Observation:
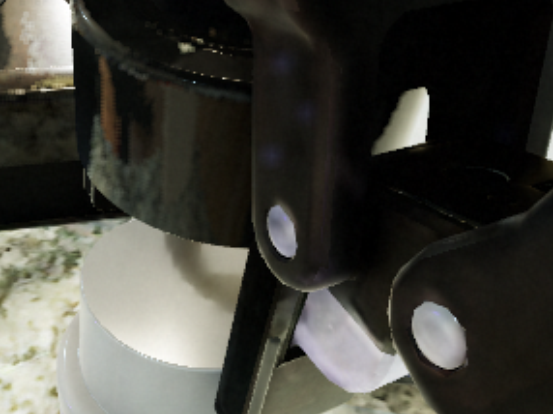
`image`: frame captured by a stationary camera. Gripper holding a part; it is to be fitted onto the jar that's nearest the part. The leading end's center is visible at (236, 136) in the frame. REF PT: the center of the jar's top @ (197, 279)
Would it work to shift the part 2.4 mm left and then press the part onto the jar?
No. Swing the part's top 6° farther from the camera, pivoting on its leading end. Then make that move, and push it straight on.
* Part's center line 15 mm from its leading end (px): (249, 39)
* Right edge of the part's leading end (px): (399, 156)
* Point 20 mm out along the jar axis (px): (212, 178)
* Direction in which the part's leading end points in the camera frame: [-0.01, 0.71, 0.71]
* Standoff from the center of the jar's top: 27.1 mm
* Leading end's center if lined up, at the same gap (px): (218, 136)
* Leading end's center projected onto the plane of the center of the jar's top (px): (212, 279)
